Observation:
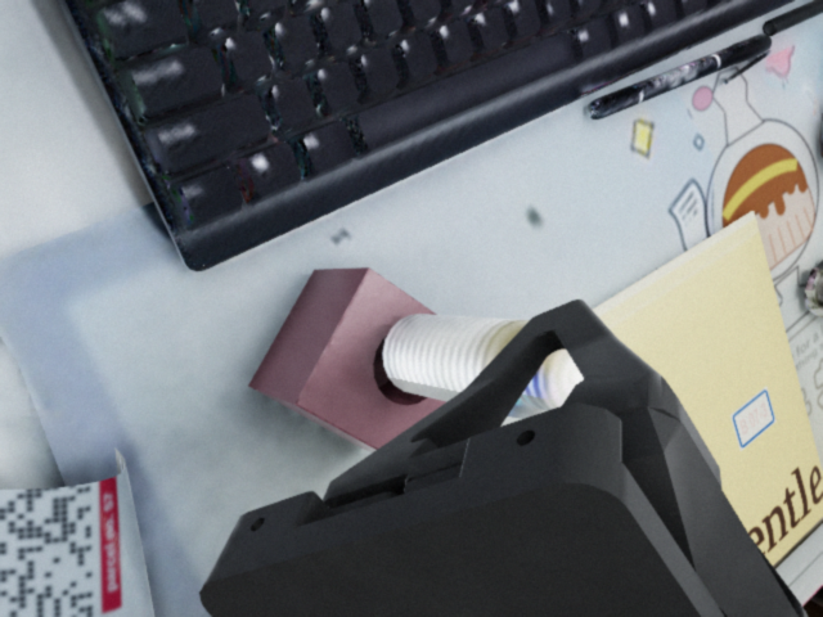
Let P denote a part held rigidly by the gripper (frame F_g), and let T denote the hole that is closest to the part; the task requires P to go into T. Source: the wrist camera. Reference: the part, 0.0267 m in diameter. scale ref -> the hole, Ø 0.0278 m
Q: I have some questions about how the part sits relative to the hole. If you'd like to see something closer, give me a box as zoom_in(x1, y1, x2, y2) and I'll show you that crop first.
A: zoom_in(320, 220, 620, 520)
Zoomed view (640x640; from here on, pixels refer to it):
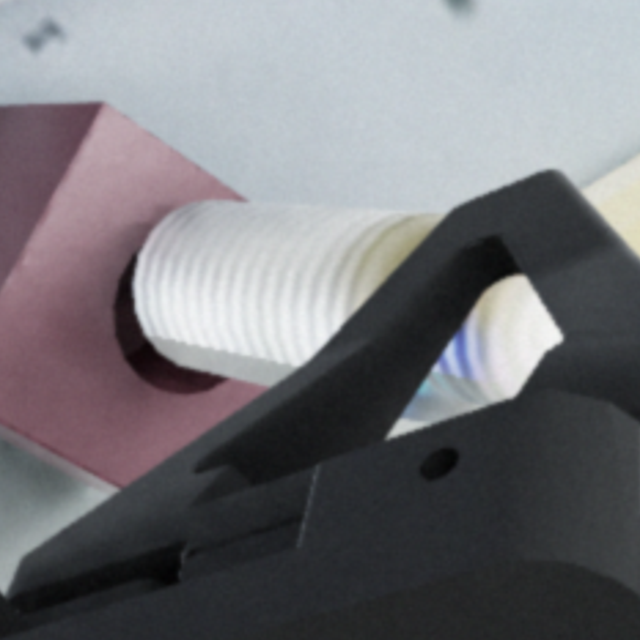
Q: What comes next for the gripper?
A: Shift the part 4 mm toward the bottom of the picture and 2 mm to the far side. Then slide it straight in.
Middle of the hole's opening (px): (190, 309)
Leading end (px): (201, 283)
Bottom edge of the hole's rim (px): (174, 394)
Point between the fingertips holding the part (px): (567, 285)
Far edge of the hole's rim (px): (262, 322)
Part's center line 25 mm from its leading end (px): (289, 296)
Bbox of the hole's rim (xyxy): [114, 224, 262, 393]
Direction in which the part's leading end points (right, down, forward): [-0.51, -0.02, 0.86]
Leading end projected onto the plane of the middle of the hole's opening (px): (183, 280)
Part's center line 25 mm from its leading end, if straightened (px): (287, 298)
